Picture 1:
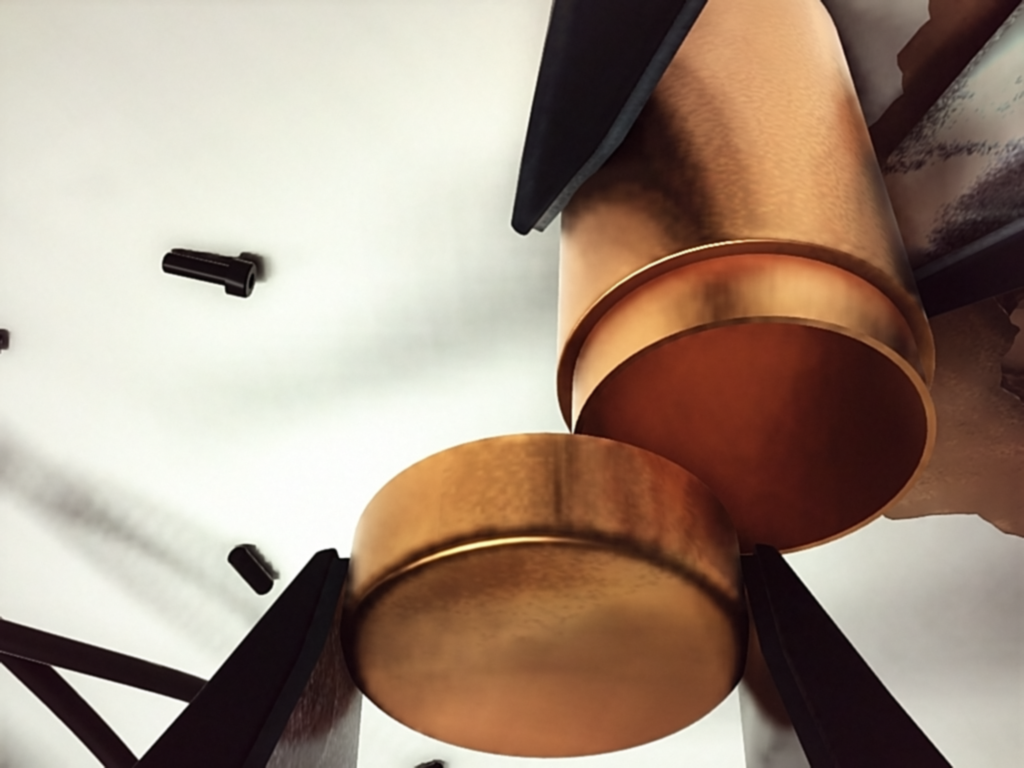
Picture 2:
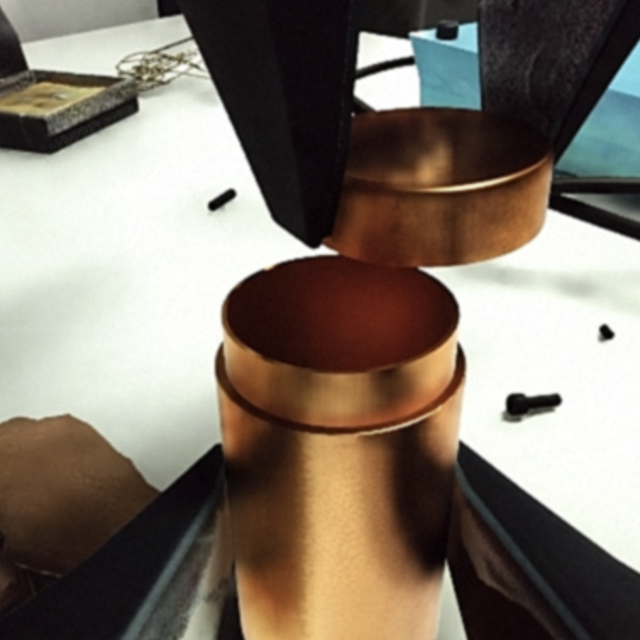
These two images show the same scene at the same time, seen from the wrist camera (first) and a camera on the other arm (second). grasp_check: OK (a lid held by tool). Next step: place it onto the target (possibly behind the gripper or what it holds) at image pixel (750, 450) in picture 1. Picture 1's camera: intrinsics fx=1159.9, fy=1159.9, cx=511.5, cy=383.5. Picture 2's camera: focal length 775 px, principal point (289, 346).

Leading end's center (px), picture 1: (544, 560)
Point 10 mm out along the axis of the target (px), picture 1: (762, 544)
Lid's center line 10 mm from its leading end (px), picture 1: (544, 661)
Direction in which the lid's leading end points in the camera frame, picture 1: [0.02, -0.70, 0.71]
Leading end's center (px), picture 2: (420, 213)
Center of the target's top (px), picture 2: (339, 306)
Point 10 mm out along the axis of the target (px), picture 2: (339, 235)
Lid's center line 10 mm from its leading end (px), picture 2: (423, 143)
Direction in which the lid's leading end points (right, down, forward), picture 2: [0.06, 0.83, 0.55]
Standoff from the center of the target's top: 6.1 mm
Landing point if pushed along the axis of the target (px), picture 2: (418, 252)
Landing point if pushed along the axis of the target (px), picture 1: (546, 506)
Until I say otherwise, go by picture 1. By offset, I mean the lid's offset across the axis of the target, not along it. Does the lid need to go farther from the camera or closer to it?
Closer to the camera, by 6.5 mm.
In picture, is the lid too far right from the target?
No
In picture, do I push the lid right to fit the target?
Yes
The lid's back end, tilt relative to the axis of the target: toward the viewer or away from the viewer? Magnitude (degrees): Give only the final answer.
0°
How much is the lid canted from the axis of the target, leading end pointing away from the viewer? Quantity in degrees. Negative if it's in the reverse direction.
0
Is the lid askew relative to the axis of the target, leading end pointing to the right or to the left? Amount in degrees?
Left, 1°
